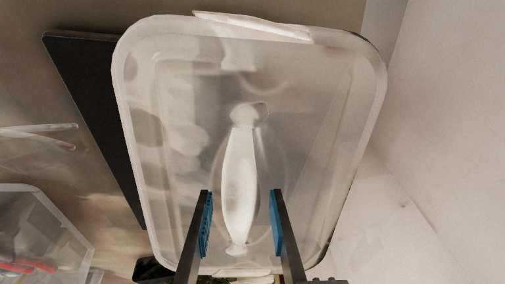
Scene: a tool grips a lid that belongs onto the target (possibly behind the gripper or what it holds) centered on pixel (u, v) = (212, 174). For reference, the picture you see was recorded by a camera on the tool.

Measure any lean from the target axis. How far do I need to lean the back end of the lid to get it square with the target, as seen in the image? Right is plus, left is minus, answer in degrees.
4°
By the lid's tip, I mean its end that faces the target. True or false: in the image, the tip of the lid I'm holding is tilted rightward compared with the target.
True
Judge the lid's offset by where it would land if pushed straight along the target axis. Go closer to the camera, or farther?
Farther.
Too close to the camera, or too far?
Too close.
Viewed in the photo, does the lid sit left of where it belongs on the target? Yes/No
No
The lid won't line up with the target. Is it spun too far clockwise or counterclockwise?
It's spun 2° too far counterclockwise.
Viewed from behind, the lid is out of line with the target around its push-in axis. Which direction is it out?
Counterclockwise
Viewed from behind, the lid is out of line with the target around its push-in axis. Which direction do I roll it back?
Clockwise
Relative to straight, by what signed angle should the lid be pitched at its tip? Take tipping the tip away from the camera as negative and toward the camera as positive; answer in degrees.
+15°
